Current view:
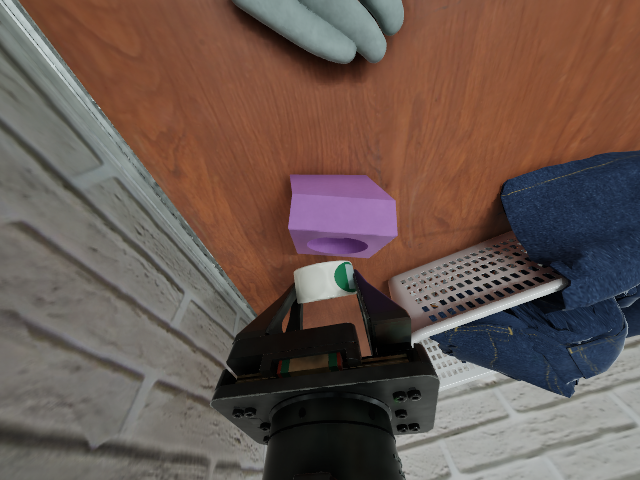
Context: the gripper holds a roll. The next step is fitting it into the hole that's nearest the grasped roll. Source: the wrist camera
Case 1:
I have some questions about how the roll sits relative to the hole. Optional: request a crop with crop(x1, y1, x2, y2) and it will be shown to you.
crop(260, 220, 400, 360)
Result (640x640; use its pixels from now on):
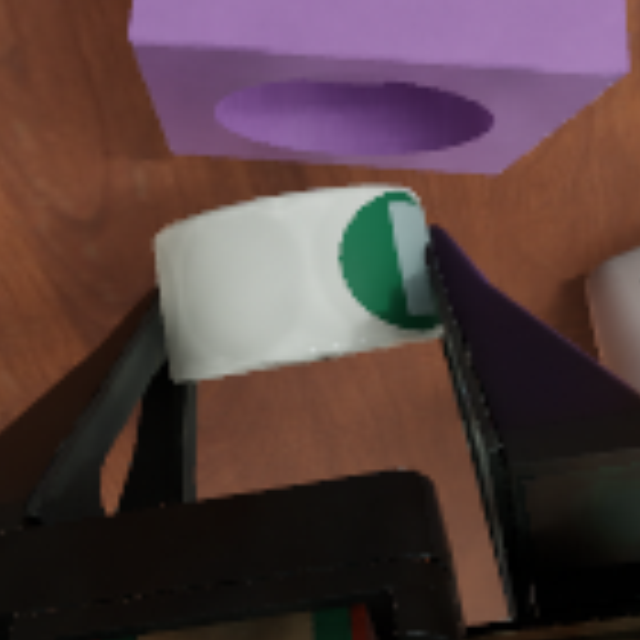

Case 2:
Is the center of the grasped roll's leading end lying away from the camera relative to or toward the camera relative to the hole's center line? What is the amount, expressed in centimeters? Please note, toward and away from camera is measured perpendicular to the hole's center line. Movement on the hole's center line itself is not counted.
Unclear from this view: probably between 0.3 cm away and 1.8 cm away. I'd look again from closer, or from another side.

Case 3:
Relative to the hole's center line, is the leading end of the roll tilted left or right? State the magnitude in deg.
left, 13°
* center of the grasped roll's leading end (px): (285, 216)
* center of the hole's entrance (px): (351, 122)
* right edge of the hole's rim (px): (491, 129)
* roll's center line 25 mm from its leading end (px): (307, 343)
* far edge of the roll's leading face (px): (288, 234)
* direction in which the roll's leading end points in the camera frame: [-0.16, -0.94, 0.29]
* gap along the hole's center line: 1.8 cm
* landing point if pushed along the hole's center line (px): (290, 128)
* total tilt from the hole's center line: 13°
